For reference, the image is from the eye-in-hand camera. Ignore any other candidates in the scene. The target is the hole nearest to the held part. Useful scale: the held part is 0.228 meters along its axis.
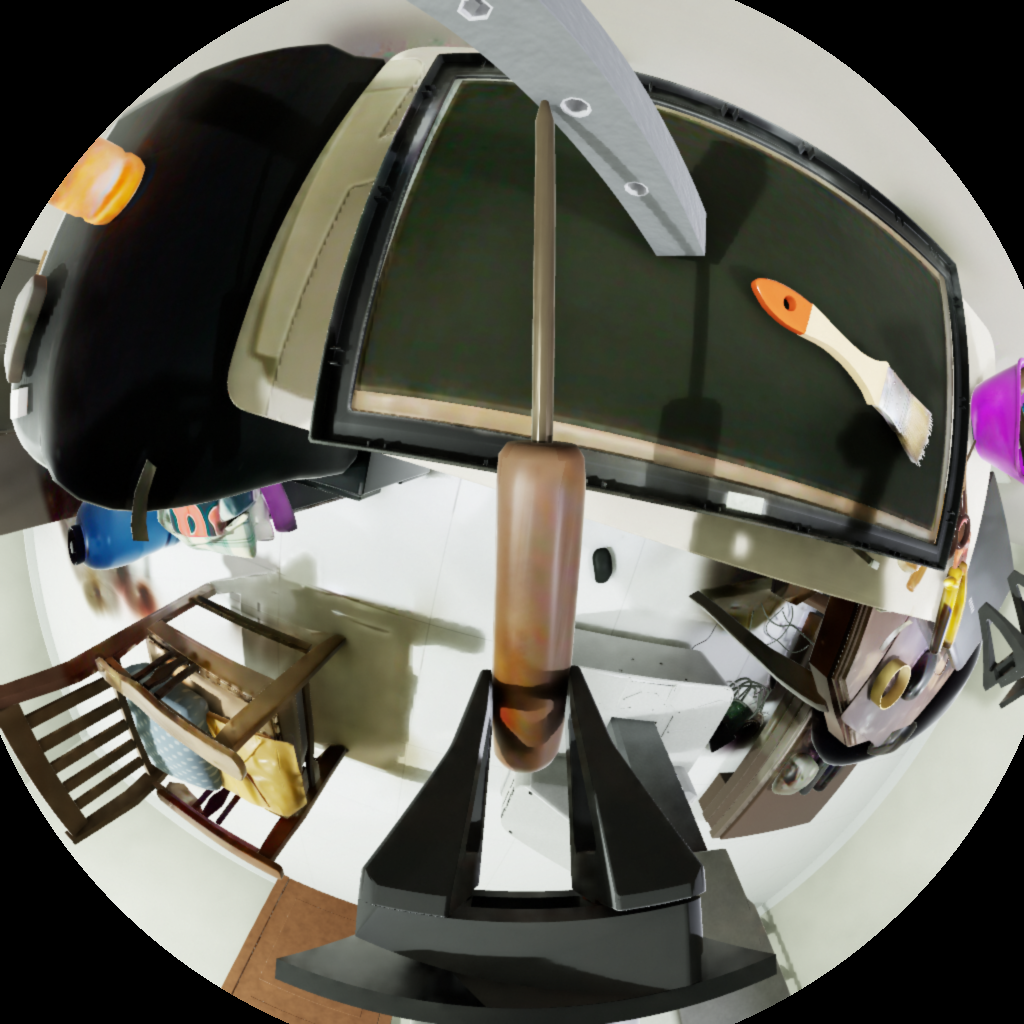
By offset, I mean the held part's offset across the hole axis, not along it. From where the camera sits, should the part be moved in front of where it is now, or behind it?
behind

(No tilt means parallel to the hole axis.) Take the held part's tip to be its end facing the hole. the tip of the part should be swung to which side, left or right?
right

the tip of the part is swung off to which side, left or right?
left

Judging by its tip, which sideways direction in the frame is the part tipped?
Left

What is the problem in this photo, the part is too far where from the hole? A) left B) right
A

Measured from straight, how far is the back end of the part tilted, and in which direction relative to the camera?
6°, away from the camera
